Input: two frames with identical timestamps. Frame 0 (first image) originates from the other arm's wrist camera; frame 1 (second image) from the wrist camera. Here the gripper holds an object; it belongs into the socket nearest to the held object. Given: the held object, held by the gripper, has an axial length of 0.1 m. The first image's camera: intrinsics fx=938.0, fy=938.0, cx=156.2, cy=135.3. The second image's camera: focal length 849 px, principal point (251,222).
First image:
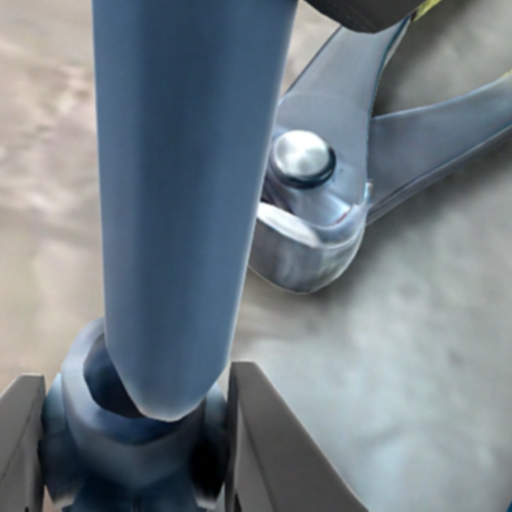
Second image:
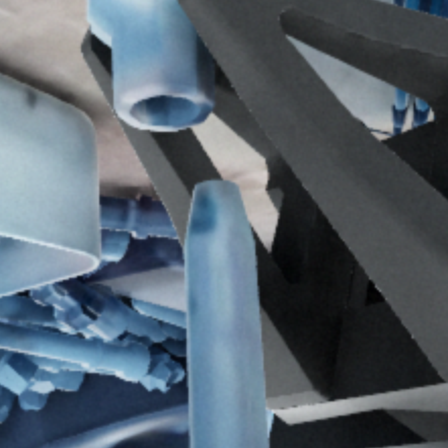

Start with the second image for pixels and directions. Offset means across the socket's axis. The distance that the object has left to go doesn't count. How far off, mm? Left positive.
-7.1 mm
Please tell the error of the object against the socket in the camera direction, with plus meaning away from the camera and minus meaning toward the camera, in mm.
+2.6 mm
